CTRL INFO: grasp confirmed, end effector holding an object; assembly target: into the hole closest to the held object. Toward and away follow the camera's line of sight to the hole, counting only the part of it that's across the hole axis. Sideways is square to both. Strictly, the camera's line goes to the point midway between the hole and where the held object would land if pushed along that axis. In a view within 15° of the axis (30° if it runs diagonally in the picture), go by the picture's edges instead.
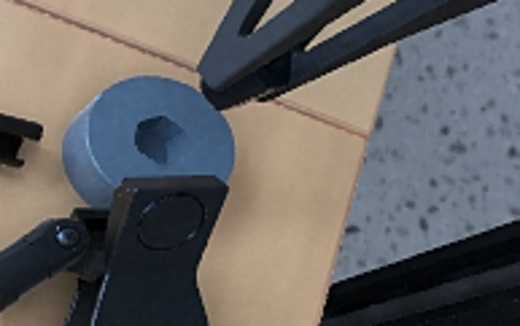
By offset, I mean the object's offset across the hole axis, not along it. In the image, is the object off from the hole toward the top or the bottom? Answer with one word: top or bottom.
top

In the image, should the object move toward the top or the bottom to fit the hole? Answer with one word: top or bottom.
bottom

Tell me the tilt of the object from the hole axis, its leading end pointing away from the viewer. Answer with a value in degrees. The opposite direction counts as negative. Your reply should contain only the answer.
-3

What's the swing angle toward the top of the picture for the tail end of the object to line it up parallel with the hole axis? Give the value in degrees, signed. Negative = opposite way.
+14

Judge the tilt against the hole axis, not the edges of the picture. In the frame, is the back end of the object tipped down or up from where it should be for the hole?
down
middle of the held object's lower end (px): (219, 85)
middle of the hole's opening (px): (161, 139)
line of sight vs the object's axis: 58°
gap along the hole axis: 30.9 mm
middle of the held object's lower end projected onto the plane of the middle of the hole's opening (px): (149, 137)
